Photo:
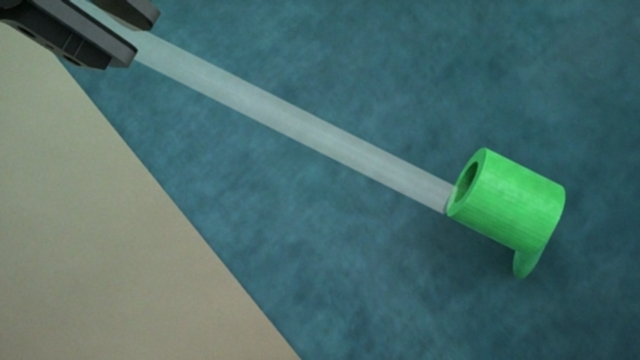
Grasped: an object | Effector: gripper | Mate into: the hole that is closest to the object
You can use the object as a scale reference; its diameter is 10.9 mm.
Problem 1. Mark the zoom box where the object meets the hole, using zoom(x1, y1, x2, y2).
zoom(360, 120, 530, 290)
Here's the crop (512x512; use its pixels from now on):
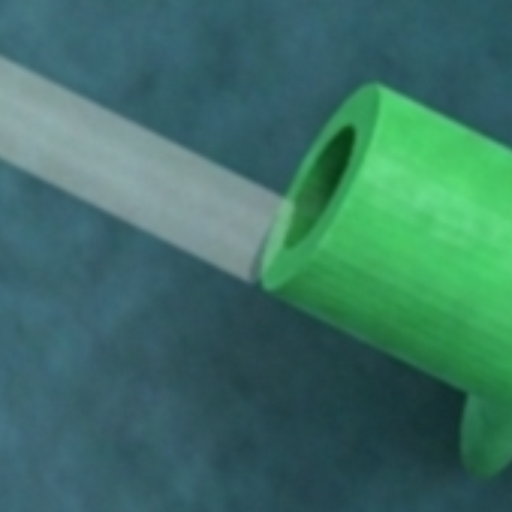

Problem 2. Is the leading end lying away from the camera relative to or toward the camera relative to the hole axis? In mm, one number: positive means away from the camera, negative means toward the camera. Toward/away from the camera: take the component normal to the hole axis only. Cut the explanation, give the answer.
1.6

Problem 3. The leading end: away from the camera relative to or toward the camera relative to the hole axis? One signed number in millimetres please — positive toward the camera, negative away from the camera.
-1.6

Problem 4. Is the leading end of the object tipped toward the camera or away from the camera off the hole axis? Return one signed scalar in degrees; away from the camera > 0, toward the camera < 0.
-0.5

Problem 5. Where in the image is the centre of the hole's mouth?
[318, 186]

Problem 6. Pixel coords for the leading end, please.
[271, 242]

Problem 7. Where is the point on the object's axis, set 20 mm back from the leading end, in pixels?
[122, 168]

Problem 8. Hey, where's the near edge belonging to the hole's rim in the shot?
[334, 193]

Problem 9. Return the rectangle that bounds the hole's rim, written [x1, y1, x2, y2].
[283, 124, 355, 248]

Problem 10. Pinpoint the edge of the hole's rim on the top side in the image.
[351, 124]

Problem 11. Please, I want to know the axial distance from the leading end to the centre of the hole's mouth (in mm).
1.5 mm

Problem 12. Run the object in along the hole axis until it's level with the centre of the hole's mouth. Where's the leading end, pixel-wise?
[282, 248]

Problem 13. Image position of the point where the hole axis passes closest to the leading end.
[307, 181]

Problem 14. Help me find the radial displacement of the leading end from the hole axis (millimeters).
8.6 mm
